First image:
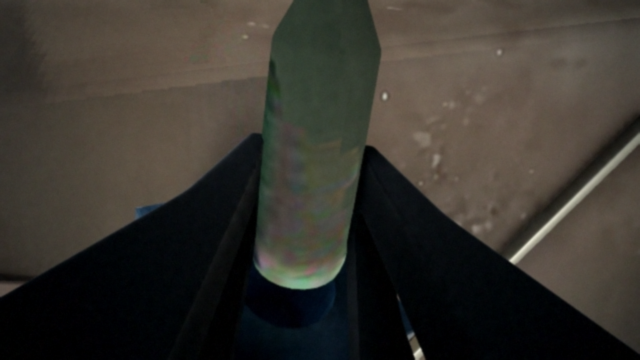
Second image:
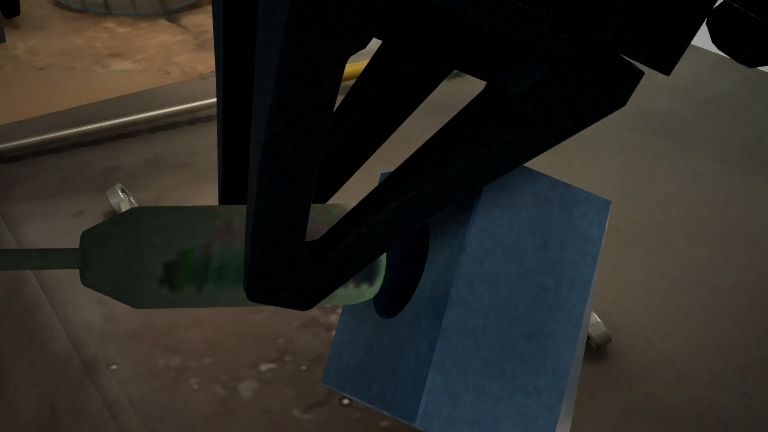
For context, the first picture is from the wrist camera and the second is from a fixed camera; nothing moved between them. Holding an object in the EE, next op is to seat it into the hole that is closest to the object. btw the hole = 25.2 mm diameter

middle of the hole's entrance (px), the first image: (287,279)
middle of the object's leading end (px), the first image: (296,260)
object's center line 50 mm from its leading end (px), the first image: (327,40)
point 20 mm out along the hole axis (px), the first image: (312,228)
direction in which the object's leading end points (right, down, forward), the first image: [-0.13, 0.88, 0.46]
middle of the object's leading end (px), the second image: (367,253)
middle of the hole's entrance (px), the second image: (399,264)
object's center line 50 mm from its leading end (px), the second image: (132,257)
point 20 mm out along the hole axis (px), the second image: (318,237)
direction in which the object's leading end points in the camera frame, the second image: [0.90, 0.00, 0.43]
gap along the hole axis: 8.0 mm
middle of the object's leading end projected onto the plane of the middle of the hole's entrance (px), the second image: (399,263)
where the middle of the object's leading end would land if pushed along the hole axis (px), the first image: (287,280)
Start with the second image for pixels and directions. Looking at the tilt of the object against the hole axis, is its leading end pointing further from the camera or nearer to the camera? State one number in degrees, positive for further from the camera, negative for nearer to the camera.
3.3
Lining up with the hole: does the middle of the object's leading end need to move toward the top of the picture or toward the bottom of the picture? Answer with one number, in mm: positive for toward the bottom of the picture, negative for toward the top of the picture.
0.1
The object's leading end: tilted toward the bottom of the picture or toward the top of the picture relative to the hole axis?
up
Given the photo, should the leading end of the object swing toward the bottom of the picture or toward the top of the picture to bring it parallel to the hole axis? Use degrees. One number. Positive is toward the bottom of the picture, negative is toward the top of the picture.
17.6
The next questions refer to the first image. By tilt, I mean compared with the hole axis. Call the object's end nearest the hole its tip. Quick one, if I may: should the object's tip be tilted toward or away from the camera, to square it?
Away
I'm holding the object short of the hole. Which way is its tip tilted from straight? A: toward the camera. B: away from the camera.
A
